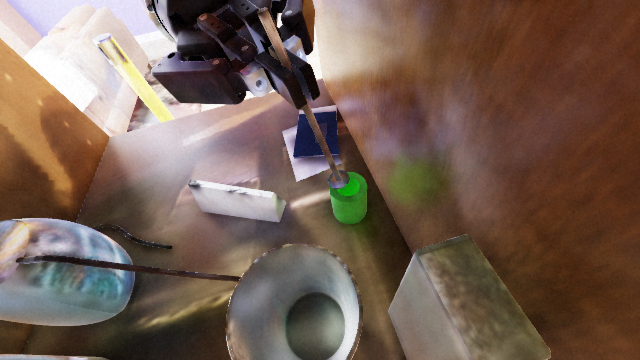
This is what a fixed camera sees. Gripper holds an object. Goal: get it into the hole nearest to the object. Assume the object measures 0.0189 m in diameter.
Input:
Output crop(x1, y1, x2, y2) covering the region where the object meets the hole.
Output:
crop(290, 110, 410, 230)
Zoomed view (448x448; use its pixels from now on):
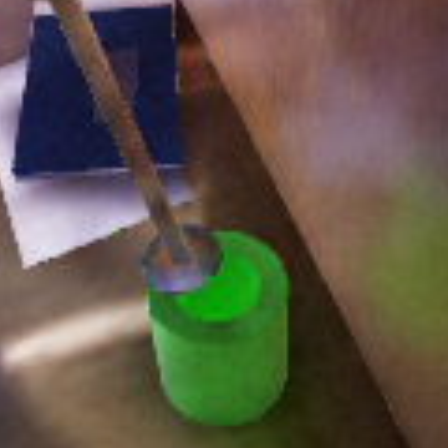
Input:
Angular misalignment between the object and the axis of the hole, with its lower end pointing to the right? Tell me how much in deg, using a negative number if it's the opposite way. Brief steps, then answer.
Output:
Lower end at [183, 261]
50 mm back along its center line: [116, 113]
If it were straight, that would be at [163, 105]
The difference has a component of 47.4 px to the left
At about 5.24 px/mm, that's 47.4 / 5.24 = 9.0 mm
Its back end leans asin(9.0 / 50) = 10° that way, so its lower end points to the right
Final answer: 10
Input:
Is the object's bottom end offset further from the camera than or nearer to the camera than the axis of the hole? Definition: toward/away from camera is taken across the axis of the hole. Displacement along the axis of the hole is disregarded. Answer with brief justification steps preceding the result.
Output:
Lower end at [183, 261], hole at [216, 285]
Gap along the axis ≈ 4.4 mm
Pushed straight in, it lands at [184, 272]
Its miss has a component of 15.8 px further from the camera
Scale that way ≈ 3.47 px/mm
Offset = 15.8 / 3.47 = 4.6 mm
Final answer: further
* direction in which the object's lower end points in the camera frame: [0.31, 0.57, 0.76]
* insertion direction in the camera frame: [0.14, 0.59, 0.79]
